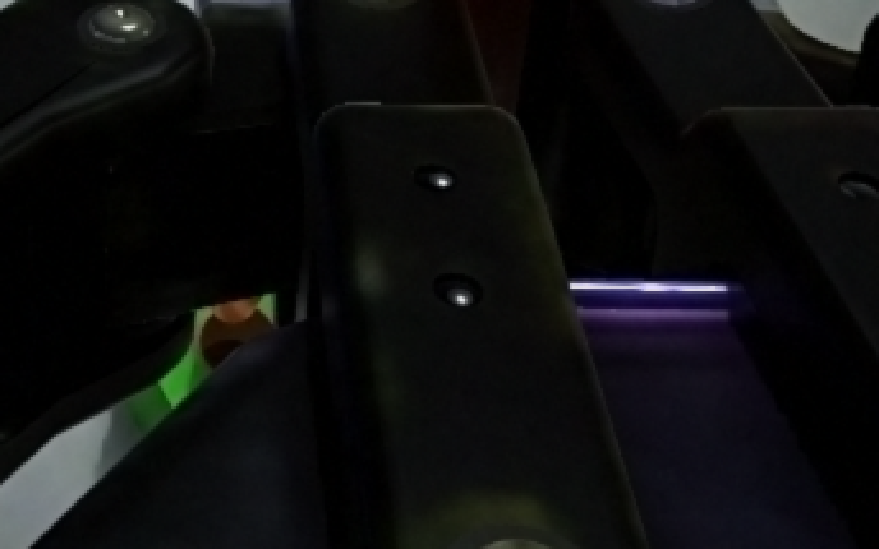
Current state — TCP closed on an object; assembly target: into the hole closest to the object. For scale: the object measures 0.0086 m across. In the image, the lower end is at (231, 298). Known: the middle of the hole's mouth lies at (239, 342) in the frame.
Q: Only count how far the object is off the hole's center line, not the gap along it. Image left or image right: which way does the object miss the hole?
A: Image left
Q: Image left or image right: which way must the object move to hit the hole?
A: Image right
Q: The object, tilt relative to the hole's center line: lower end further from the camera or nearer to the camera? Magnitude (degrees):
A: Hard to tell from this view: probably between 0.0° and 37.0° further. I'd look again from closer, or from another side.
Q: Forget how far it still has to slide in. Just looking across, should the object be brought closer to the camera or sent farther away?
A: closer
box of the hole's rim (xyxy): [200, 304, 278, 380]
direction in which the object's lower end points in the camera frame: [-0.03, 0.35, 0.94]
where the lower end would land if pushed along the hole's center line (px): (229, 310)
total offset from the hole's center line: 5.9 mm
